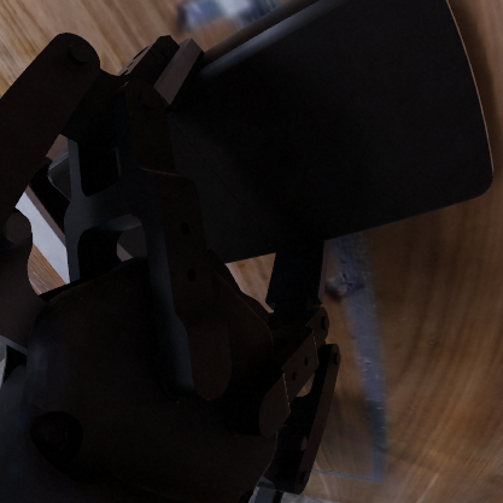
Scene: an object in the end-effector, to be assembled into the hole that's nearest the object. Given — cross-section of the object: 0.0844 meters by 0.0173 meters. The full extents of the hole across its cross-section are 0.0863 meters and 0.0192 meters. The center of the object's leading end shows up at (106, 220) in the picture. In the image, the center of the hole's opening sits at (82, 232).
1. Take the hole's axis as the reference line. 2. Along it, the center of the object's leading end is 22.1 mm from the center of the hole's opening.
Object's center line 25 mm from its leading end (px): (139, 207)
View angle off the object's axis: 41°
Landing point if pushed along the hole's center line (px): (80, 223)
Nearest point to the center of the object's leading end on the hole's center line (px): (109, 230)

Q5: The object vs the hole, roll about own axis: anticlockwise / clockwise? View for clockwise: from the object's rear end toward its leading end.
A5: Anticlockwise

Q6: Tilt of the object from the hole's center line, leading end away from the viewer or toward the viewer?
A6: Away

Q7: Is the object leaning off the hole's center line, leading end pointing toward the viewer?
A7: No

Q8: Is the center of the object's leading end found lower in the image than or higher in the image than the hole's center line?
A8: Higher

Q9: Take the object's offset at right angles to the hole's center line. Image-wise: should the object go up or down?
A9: Down

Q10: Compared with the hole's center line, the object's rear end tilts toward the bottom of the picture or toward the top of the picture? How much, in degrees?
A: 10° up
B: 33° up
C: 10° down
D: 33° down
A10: A
